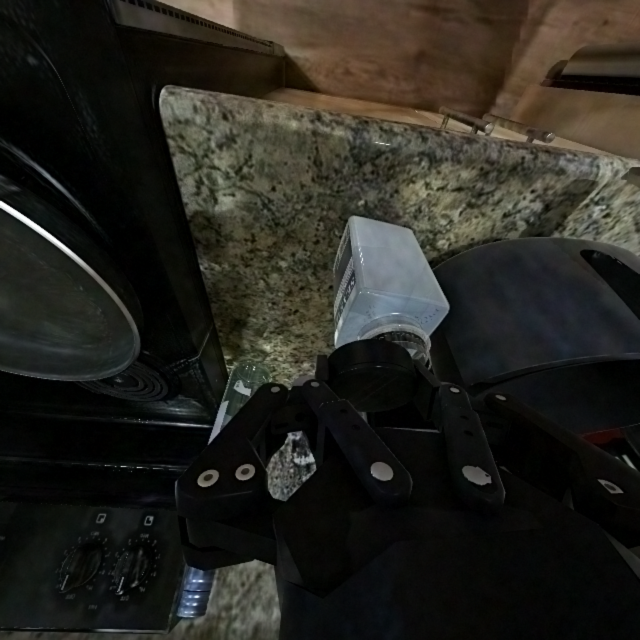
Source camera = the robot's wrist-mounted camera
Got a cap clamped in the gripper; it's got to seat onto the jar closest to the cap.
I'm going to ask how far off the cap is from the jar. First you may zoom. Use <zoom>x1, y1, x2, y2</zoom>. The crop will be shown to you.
<zoom>240, 230, 490, 480</zoom>
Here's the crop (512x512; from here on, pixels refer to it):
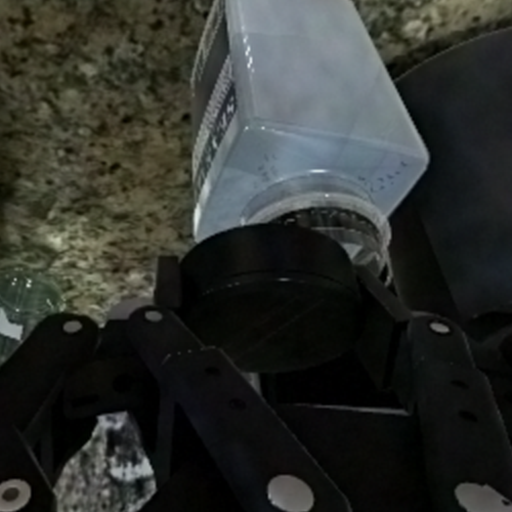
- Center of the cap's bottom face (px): (262, 277)
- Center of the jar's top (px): (319, 282)
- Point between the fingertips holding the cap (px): (257, 282)
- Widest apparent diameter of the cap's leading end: 177 px
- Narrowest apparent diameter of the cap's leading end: 99 px
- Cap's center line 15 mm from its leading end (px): (267, 320)
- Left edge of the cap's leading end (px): (178, 288)
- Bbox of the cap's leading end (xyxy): [176, 221, 351, 321]
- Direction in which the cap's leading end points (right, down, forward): [0.03, -0.71, 0.70]

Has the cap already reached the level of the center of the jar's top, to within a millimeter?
No
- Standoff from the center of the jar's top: 9 mm
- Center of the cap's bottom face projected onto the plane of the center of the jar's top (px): (259, 255)

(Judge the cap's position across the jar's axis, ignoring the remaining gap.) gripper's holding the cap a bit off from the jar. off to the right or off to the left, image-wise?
to the left

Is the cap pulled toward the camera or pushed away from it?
pulled
